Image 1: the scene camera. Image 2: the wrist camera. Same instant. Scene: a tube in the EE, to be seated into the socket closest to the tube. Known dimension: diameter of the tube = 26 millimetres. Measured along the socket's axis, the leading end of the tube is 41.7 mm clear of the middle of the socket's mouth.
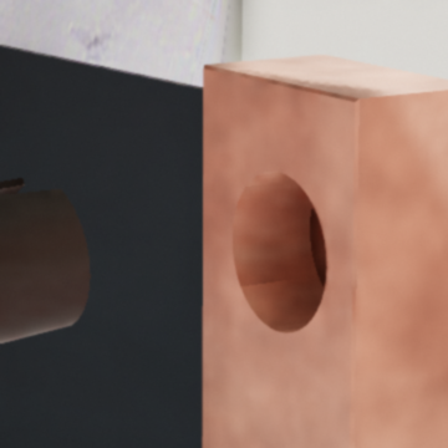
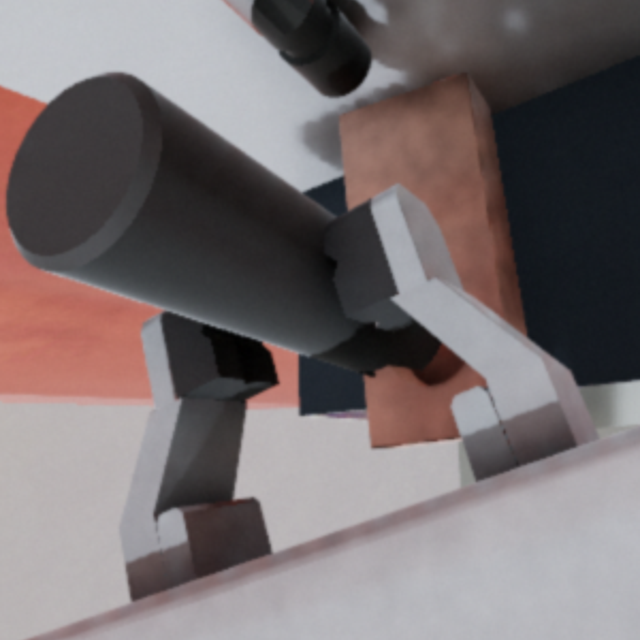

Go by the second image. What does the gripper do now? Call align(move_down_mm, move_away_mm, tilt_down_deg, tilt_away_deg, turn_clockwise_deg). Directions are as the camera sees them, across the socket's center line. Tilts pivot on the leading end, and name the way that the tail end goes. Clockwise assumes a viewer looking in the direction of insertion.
align(0.2, 8.3, 3, -3, 0)
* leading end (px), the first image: (46, 251)
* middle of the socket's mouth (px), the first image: (278, 252)
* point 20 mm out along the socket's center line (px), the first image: (181, 265)
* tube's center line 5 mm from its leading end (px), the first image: (21, 257)
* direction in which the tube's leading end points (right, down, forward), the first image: [0.77, -0.20, 0.60]
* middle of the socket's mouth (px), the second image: (426, 337)
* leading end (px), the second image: (393, 325)
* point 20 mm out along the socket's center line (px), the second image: (399, 328)
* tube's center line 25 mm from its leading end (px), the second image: (340, 298)
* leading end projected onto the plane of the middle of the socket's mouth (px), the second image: (451, 346)
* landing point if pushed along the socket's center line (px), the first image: (254, 224)
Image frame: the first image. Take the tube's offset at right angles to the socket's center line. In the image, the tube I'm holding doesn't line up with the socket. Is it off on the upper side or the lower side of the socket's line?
upper
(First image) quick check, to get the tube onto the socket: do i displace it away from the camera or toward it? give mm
toward the camera, 6 mm
